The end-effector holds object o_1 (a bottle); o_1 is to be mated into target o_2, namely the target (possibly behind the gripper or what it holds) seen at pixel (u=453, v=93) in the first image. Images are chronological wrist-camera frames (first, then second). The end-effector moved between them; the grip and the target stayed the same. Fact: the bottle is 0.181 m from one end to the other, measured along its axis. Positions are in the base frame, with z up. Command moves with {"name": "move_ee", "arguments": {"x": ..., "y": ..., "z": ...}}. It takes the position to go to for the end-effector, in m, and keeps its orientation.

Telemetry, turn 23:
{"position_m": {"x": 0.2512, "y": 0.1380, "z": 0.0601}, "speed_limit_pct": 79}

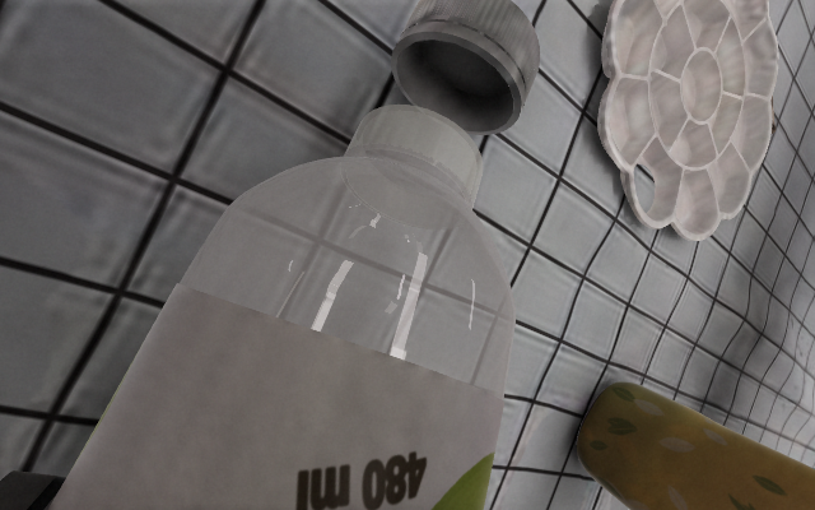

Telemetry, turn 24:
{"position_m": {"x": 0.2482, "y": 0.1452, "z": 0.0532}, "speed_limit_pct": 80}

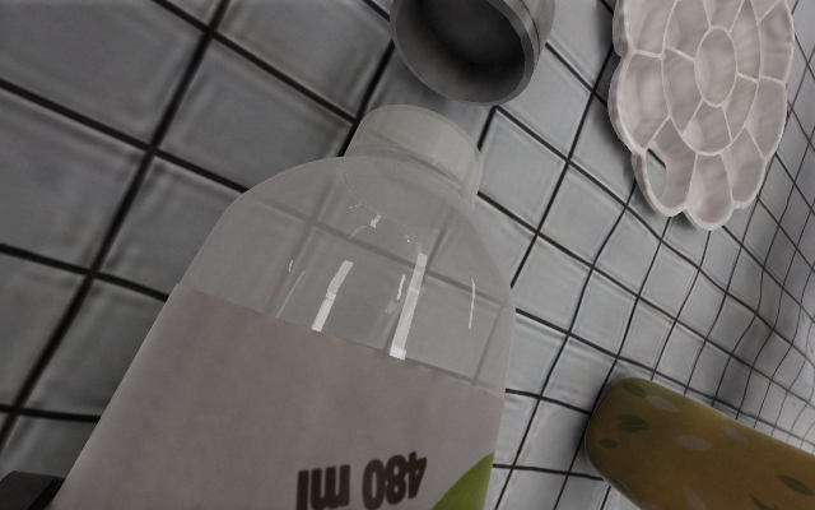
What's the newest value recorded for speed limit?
80%
